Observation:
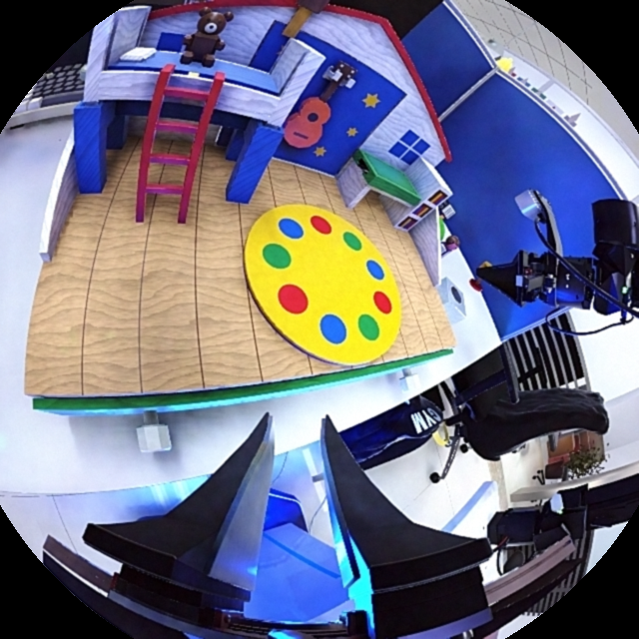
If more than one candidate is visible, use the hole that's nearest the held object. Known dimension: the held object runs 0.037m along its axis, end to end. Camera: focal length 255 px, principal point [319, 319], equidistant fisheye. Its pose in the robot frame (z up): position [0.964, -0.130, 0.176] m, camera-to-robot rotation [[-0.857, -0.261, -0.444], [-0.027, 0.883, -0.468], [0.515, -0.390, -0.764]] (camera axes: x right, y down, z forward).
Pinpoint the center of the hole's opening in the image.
[456, 294]

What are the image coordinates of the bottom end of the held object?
[475, 285]

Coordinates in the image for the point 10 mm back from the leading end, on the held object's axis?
[479, 280]

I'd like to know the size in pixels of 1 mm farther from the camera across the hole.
0.2

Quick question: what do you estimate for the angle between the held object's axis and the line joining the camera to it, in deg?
68 deg

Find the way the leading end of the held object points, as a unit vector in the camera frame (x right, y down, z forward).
[-0.25, 0.63, 0.74]

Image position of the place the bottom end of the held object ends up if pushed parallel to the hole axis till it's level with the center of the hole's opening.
[456, 296]

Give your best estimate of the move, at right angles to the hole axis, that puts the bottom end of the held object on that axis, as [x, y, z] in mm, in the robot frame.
[-2.0, -3.5, 0.0]

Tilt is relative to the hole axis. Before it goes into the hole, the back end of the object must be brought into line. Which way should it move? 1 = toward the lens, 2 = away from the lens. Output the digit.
2

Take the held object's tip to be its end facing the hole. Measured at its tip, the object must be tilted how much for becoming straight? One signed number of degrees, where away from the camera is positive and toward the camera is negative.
-8°

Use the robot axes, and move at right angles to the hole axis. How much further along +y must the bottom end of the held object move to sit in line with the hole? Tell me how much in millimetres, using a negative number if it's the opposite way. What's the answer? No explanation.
-3.5

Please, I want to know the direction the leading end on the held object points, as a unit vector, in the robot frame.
[-0.28, 0.22, -0.94]

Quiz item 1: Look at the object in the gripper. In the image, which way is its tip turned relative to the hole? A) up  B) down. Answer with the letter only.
B

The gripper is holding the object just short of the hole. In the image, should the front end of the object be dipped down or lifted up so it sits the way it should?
up

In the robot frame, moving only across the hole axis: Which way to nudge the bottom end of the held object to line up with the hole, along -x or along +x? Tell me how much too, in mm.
Can't tell exactly from this view: somewhere between 9.0 mm -x and 2.0 mm +x. A closer look or another angle would help.

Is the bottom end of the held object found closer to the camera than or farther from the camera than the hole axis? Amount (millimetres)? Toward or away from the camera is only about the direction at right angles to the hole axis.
Unclear from this view: probably between 13.0 mm closer and 5.0 mm farther. A closer look or another angle would help.

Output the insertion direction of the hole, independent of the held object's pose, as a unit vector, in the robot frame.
[0.00, 0.00, -1.00]
